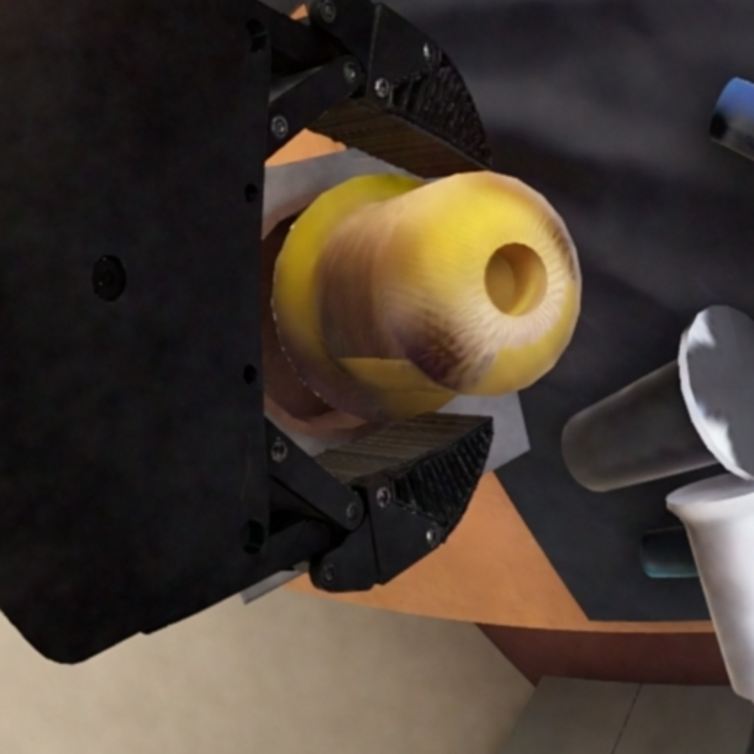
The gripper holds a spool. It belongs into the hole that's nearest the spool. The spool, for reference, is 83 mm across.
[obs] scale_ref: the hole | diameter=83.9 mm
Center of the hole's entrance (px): [341, 315]
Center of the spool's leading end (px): [389, 297]
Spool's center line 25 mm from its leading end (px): [413, 293]
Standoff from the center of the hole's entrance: 29.6 mm
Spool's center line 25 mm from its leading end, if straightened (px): [429, 294]
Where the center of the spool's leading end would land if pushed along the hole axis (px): [352, 299]
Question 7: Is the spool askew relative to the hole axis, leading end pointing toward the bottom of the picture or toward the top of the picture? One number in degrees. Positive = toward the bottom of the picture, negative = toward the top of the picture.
+1
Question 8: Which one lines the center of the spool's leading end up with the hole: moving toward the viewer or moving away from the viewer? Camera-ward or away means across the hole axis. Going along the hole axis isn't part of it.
Toward
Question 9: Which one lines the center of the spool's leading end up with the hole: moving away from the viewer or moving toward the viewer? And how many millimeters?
4.9 mm toward
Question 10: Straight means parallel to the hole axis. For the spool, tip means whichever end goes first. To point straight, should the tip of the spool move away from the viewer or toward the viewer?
toward
